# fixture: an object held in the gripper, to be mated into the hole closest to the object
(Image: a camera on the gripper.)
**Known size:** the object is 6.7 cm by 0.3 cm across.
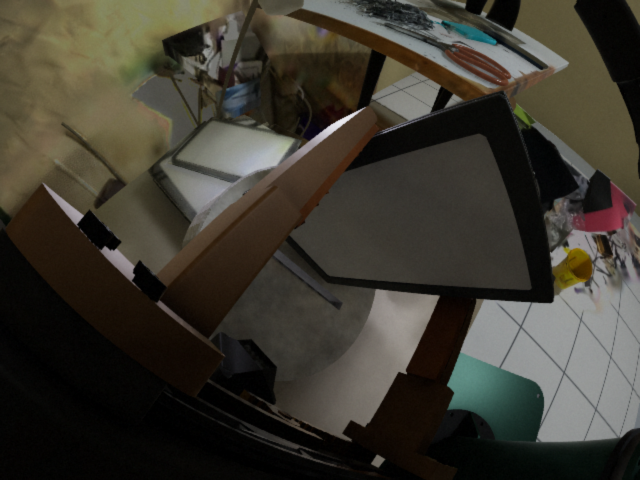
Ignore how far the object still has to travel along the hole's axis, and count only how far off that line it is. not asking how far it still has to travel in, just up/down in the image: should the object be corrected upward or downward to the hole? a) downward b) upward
a

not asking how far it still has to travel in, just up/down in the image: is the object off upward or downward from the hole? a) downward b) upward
b

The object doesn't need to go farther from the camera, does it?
Yes, it does.

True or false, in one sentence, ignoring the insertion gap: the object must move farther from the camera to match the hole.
True, it must move farther from the camera.

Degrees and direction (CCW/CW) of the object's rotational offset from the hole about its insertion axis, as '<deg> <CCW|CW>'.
4 CW

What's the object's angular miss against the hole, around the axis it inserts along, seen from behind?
4 degrees clockwise
